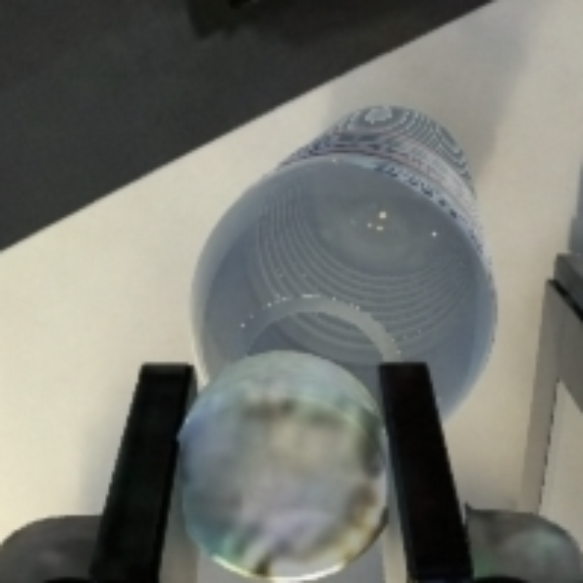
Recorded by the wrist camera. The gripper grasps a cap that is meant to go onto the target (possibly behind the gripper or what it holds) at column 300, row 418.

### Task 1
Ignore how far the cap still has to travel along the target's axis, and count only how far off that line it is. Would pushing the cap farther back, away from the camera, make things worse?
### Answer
No
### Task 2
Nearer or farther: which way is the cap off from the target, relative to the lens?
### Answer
Nearer
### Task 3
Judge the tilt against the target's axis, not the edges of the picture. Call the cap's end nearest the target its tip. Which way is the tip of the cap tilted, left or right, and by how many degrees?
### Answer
Left, 7 degrees
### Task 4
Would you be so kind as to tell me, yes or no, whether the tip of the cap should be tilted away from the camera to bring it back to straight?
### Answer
No
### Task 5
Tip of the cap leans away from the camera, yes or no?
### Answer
Yes
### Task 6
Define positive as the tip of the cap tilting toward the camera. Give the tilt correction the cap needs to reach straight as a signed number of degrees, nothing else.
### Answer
11
